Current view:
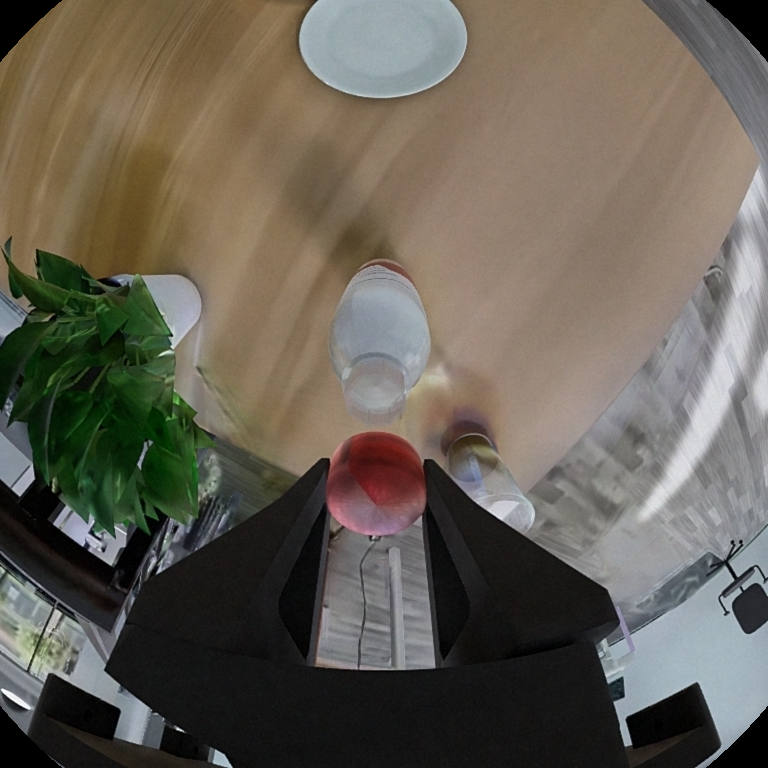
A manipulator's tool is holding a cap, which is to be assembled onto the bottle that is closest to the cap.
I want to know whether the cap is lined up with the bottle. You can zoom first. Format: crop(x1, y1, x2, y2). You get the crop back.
crop(260, 330, 510, 580)
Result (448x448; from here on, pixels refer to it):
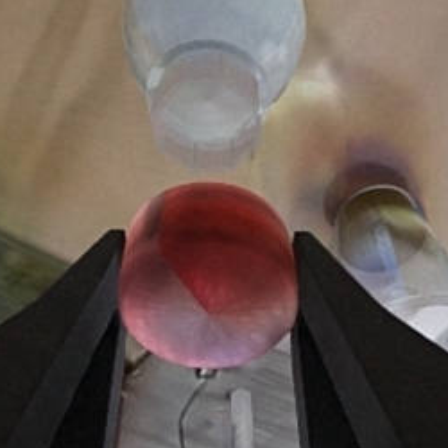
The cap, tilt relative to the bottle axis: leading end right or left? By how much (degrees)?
Left, 1°
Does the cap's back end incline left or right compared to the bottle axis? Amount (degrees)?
Right, 1°
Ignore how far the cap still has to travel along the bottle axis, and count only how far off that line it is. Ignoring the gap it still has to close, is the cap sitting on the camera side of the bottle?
No
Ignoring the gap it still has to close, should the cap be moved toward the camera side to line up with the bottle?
Yes
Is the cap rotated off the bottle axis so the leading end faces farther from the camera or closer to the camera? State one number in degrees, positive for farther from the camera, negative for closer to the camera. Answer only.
3
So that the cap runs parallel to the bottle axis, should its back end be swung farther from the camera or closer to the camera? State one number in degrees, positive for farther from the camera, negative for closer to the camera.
3
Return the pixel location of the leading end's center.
(209, 251)
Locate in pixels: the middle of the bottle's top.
(206, 128)
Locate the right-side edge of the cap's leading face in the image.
(293, 253)
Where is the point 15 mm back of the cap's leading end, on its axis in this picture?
(209, 305)
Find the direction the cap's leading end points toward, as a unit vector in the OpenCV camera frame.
[-0.01, -0.42, 0.91]
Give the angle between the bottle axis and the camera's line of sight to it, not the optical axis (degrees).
31°
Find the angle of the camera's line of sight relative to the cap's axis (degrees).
39°
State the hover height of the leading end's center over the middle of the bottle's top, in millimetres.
35 mm
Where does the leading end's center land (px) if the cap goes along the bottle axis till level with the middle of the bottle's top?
(212, 153)
